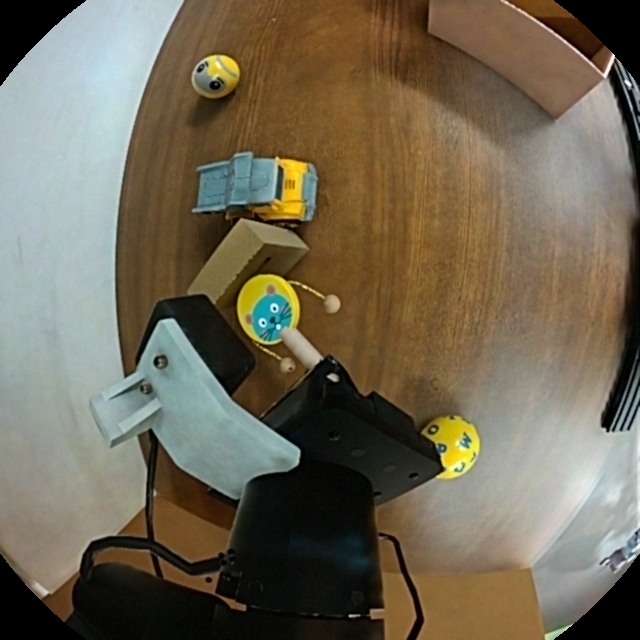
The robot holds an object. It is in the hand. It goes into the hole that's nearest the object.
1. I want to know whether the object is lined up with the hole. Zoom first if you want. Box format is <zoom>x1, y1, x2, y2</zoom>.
<zoom>150, 180, 340, 370</zoom>
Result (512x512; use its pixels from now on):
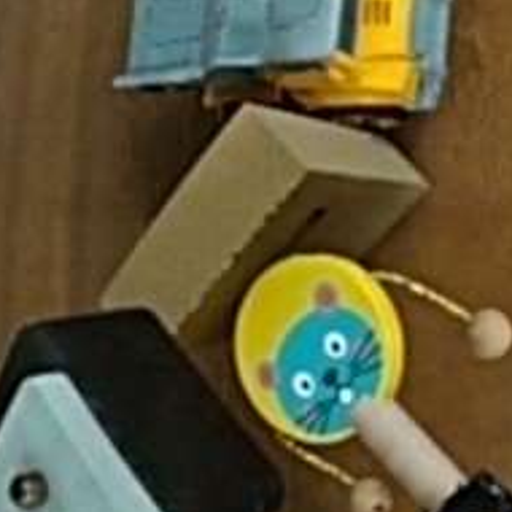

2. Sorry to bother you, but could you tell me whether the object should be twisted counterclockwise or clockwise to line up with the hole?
Clockwise

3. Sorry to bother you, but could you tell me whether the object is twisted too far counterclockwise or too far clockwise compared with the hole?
Counterclockwise

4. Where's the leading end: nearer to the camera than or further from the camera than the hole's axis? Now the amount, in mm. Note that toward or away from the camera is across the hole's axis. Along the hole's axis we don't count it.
Can't tell exactly from this view: probably between 4 mm nearer and 7 mm further. A closer look or another angle would help.

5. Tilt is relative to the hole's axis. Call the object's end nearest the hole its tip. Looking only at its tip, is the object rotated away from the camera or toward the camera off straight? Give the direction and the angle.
Away from the camera, 8°

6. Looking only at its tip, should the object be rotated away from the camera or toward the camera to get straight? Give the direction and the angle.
Toward the camera, 8°

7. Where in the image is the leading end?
x=258, y=286

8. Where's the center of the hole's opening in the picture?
x=275, y=261

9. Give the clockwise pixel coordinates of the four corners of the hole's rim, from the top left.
x=315, y=208, x=329, y=208, x=241, y=309, x=226, y=313

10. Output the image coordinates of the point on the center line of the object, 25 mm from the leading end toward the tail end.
x=313, y=347

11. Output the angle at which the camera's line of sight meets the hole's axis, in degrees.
72

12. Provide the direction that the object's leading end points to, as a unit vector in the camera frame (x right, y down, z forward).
[-0.68, -0.71, 0.16]

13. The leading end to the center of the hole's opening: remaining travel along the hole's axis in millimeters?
3 mm

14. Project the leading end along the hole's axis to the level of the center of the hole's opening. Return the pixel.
x=252, y=278
